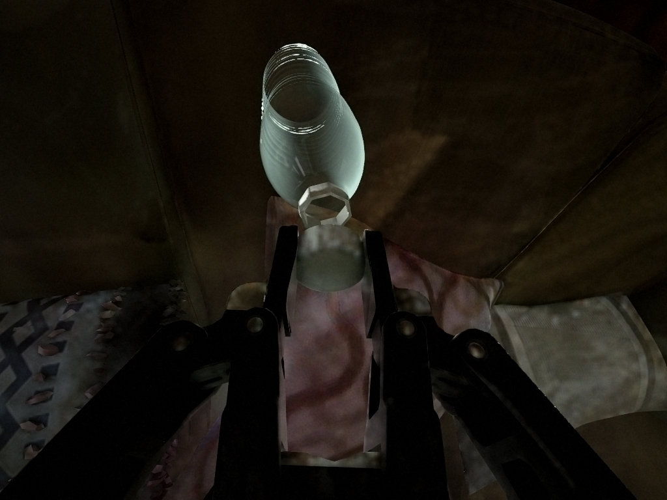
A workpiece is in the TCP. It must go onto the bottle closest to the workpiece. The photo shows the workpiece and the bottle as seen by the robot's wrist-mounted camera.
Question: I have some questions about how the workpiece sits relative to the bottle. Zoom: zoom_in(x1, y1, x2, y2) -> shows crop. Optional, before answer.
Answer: zoom_in(250, 170, 370, 290)
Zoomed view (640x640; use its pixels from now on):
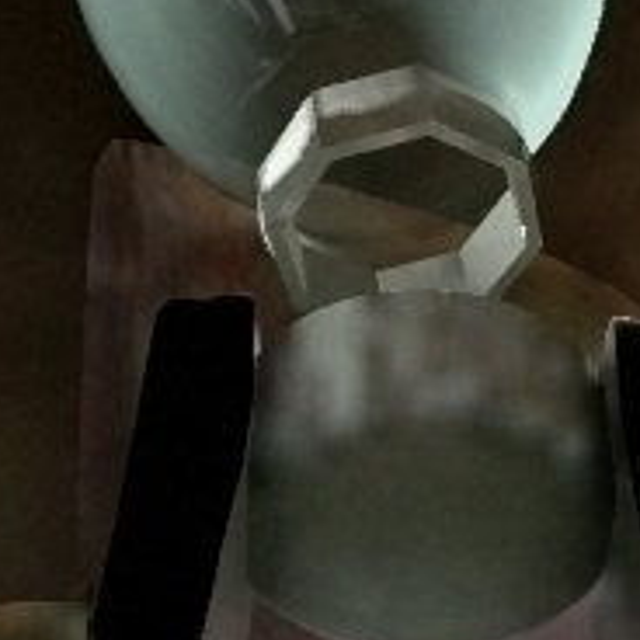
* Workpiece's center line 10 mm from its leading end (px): (421, 526)
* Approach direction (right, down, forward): [-0.15, -0.72, 0.67]
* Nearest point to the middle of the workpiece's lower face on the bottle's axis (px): (441, 408)
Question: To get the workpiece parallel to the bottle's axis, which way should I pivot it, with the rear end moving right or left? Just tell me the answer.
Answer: Right
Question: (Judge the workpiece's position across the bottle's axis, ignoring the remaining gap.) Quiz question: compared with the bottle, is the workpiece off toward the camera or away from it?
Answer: Away from it
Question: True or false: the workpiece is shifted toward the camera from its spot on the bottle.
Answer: False
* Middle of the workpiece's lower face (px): (421, 428)
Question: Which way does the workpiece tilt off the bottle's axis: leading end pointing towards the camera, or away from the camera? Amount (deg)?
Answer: Away, 1°
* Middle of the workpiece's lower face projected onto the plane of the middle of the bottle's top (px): (389, 258)
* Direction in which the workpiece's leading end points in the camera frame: [-0.01, -0.73, 0.69]
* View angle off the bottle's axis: 40°
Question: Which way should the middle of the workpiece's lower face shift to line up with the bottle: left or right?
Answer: Right
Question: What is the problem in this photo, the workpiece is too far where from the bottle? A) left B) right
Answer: A
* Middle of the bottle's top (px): (407, 239)
